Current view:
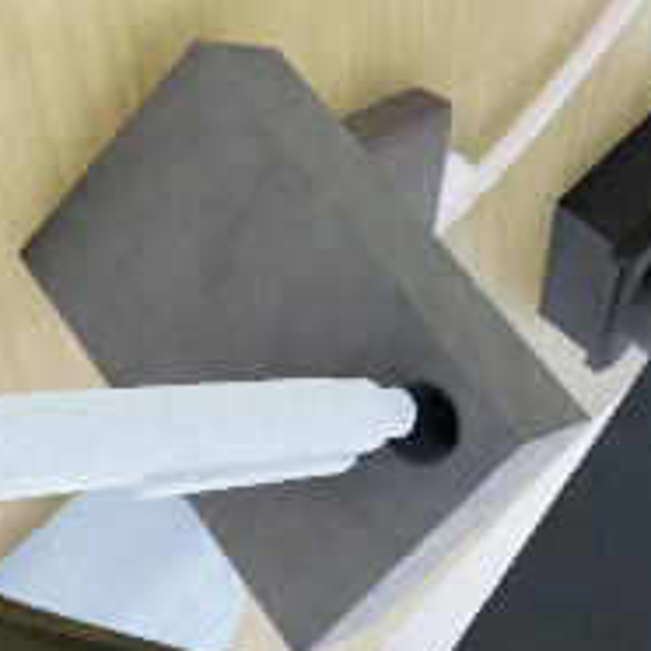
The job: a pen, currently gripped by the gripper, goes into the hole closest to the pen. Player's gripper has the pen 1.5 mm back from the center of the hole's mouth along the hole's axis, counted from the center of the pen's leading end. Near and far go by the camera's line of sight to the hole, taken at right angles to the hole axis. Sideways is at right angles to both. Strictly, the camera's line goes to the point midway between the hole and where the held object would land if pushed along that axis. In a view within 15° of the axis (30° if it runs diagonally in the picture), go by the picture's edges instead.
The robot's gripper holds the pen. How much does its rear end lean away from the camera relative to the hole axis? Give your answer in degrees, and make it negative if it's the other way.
4

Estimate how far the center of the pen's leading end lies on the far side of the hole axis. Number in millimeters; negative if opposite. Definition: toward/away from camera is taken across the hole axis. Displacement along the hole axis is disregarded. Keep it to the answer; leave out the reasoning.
2.3

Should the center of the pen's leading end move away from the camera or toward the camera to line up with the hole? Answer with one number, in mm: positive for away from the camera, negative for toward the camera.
-2.3

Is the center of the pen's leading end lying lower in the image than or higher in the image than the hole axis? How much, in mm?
higher, 2.3 mm

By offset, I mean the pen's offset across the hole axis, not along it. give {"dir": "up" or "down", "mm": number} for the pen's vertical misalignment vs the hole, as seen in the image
{"dir": "up", "mm": 2.3}

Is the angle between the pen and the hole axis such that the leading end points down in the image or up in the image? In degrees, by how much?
down, 6°

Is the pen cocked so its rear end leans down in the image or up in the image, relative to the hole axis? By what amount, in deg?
up, 6°

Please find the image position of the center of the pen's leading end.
(395, 412)

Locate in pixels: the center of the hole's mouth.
(420, 423)

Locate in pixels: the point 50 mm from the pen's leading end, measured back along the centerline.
(146, 433)

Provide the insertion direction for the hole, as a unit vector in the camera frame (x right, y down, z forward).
[0.54, 0.08, 0.84]

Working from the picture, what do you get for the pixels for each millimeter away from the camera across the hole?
6.6

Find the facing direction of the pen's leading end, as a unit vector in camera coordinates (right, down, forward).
[0.61, 0.15, 0.78]

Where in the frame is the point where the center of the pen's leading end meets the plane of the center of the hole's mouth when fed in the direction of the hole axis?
(400, 410)
